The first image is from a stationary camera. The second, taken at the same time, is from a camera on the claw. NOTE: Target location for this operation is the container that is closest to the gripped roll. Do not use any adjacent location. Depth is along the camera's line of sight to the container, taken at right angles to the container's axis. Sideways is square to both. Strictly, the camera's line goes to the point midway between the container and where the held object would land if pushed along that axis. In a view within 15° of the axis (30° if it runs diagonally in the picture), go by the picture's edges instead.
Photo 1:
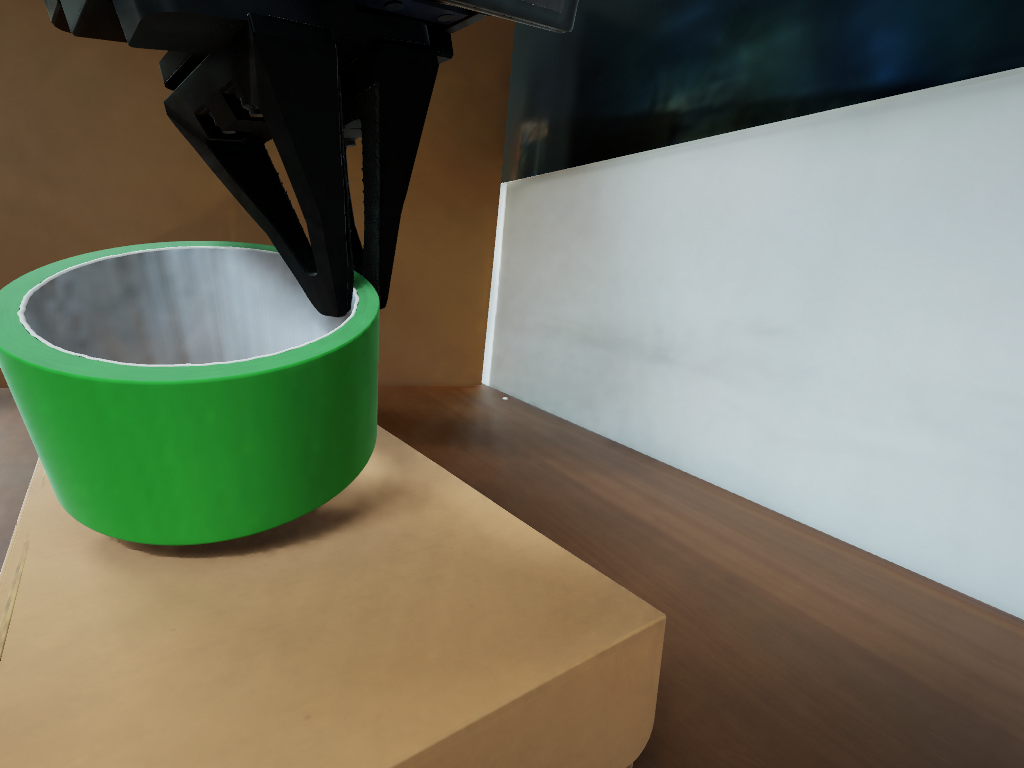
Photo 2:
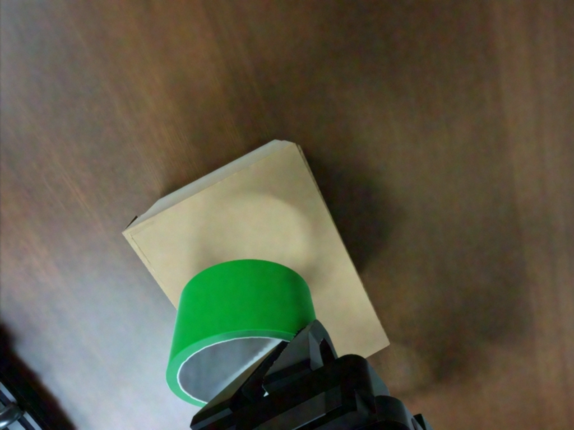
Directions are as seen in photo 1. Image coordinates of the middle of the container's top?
(293, 511)
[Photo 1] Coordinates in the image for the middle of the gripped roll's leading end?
(232, 434)
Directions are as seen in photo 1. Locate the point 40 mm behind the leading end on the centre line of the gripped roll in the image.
(214, 322)
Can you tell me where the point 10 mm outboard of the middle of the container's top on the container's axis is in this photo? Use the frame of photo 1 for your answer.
(294, 483)
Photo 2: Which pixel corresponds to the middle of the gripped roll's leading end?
(246, 305)
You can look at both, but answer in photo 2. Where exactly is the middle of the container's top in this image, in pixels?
(272, 296)
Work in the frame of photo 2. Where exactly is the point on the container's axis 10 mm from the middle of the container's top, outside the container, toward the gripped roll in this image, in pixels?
(274, 303)
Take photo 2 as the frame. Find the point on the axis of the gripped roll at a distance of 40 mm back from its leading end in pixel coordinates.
(247, 361)
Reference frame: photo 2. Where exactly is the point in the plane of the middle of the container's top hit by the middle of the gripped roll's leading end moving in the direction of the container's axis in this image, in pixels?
(245, 289)
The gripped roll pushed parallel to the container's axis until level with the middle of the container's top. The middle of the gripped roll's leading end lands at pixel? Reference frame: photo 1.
(231, 499)
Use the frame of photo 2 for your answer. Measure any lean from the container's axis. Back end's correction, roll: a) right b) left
a
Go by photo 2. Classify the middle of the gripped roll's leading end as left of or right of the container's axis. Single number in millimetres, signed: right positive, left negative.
-19.7
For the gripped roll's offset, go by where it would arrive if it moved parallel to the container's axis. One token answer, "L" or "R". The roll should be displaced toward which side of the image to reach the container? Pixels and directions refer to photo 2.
R
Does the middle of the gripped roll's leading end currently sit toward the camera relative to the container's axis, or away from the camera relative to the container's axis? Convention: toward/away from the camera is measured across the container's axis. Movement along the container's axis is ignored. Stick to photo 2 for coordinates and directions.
Toward
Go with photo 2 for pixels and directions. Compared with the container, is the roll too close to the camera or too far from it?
Too close
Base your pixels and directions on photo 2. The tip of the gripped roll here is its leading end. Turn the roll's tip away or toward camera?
away
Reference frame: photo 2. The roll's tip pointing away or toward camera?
toward
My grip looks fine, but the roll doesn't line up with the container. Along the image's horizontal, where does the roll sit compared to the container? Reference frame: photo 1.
To the left of it.
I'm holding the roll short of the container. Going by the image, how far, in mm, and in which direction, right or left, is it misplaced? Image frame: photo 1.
18.2 mm, left
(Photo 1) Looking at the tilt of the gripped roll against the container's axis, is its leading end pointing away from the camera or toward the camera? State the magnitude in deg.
Away, 20°
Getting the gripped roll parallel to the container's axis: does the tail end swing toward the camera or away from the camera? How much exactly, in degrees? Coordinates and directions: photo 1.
Away, 20°
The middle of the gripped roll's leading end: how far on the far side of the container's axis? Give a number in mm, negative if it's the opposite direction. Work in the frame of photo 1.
12.9
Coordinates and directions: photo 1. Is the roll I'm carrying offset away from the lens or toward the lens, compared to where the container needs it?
It's offset away from the lens.
